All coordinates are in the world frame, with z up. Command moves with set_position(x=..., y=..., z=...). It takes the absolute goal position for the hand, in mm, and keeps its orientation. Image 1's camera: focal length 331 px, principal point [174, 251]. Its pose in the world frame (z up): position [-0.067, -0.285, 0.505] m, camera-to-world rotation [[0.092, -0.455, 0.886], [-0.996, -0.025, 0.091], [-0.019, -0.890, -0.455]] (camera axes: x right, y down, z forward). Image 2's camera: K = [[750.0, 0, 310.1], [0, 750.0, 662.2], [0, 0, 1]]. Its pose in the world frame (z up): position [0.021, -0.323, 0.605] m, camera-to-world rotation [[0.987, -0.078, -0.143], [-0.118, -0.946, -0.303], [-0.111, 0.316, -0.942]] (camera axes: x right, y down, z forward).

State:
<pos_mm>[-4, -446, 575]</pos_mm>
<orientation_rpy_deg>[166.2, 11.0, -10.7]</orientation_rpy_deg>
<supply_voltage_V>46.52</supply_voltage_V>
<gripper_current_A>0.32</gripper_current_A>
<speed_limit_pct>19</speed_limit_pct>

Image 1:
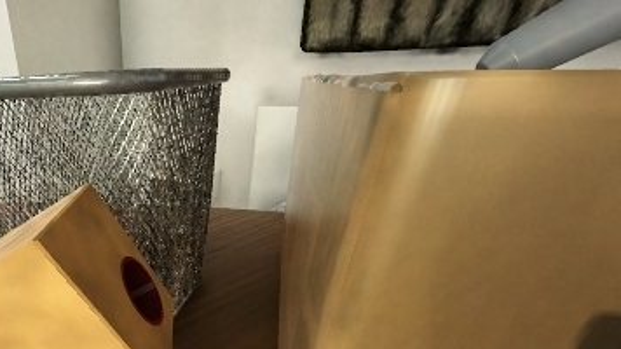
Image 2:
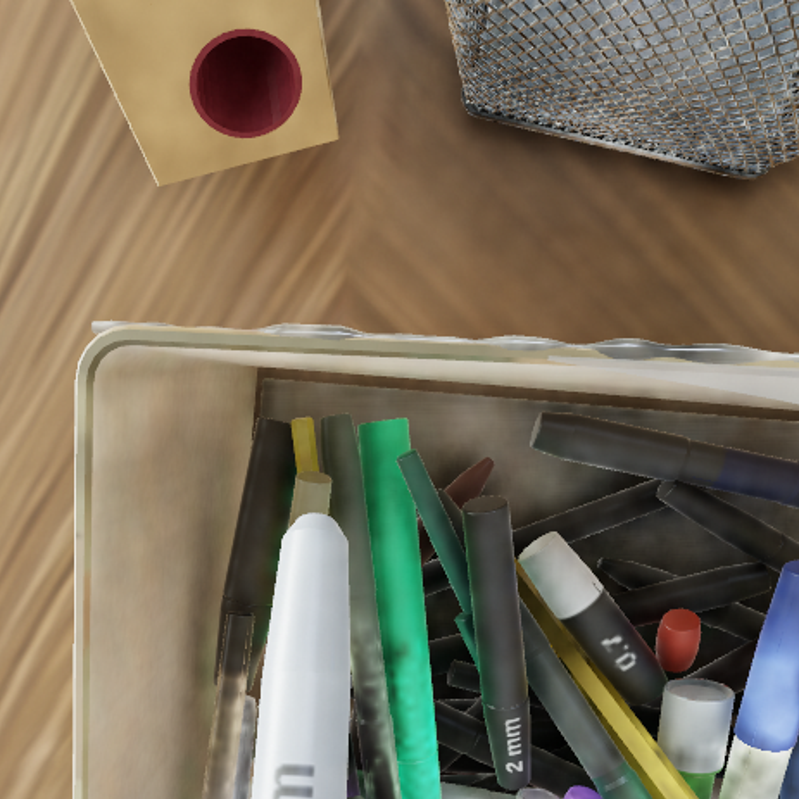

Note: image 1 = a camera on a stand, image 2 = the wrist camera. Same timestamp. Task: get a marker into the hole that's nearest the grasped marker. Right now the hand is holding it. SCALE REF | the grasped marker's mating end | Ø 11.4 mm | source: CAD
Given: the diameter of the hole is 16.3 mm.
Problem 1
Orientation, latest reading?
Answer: [166.2, 11.0, -10.7]
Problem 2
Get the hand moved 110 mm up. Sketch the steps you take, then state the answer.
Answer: Now at [-4, -446, 575]
Move by [0, 0, 110]
x: -4 + 0 = -4
y: -446 + 0 = -446
z: 575 + 110 = 685
Answer: set_position(x=-4, y=-446, z=685)
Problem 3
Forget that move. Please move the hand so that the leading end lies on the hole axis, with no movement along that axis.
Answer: set_position(x=-8, y=-449, z=570)
